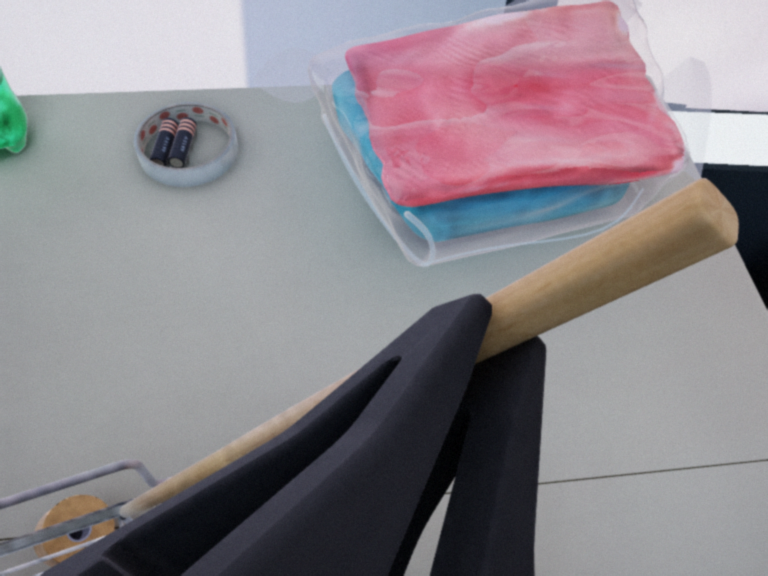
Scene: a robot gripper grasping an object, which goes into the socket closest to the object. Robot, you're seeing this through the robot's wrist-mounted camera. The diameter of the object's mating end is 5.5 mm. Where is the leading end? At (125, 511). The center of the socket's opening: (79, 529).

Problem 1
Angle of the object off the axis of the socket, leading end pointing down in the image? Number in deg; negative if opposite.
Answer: 3

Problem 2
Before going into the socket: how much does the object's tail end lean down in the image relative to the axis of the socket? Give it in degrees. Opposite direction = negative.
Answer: -3

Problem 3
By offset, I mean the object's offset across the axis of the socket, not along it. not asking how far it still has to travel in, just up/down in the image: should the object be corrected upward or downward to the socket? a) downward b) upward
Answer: b

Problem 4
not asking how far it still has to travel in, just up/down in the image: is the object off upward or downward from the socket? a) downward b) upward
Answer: a

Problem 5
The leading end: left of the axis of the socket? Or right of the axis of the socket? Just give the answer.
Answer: right

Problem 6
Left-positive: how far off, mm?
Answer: -1.3 mm

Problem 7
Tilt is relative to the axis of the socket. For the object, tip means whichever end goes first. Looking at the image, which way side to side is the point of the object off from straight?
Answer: Left
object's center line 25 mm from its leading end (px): (146, 501)
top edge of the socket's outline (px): (81, 519)
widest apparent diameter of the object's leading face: 14 px
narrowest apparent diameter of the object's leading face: 13 px
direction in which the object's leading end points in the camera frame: [-0.57, 0.39, 0.72]

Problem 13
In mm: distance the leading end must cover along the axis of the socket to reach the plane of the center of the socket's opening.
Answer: Can't tell exactly from nearly end-on: probably 83 to 122 mm. A side view would settle it.
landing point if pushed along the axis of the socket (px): (81, 532)
